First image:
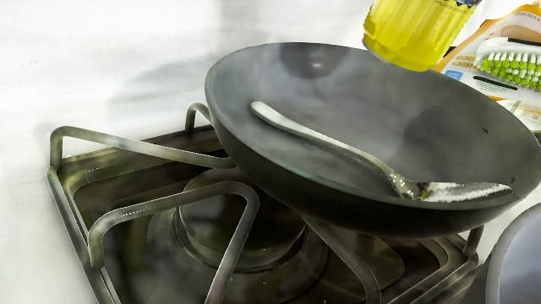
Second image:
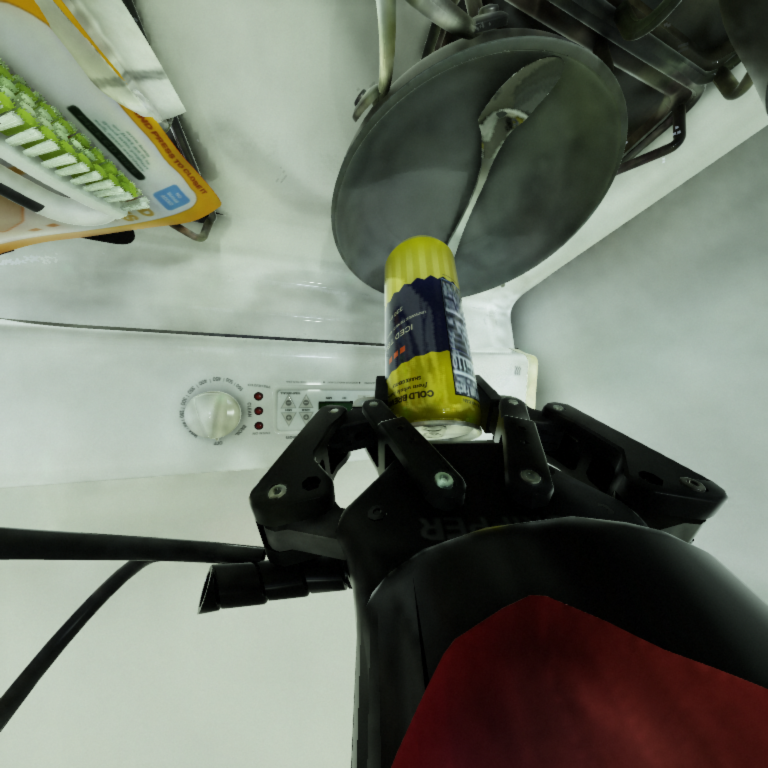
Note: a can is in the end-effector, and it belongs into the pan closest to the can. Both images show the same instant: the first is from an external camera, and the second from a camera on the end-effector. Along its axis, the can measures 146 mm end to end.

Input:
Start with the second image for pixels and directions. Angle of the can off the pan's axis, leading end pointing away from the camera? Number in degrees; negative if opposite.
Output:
+13
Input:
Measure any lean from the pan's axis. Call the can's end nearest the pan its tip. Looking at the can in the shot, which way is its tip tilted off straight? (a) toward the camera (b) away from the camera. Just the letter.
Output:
b
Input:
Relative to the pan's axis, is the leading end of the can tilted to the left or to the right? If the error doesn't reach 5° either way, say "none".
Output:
none
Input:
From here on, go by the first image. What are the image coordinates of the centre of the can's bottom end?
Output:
(392, 54)
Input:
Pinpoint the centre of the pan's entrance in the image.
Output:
(368, 99)
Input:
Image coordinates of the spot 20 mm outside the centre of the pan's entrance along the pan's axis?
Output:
(377, 70)
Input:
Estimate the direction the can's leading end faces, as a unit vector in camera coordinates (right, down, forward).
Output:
[-0.34, 0.73, 0.60]
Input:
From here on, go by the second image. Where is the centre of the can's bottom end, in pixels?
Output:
(418, 261)
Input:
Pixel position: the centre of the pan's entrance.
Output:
(457, 233)
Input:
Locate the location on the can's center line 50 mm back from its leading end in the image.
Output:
(422, 308)
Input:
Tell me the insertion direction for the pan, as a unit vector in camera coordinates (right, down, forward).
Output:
[-0.05, -0.98, 0.21]
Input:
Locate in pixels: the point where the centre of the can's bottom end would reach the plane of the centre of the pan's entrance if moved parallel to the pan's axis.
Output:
(416, 239)
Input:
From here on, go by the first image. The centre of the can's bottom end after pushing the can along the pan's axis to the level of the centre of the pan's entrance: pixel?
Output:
(383, 83)
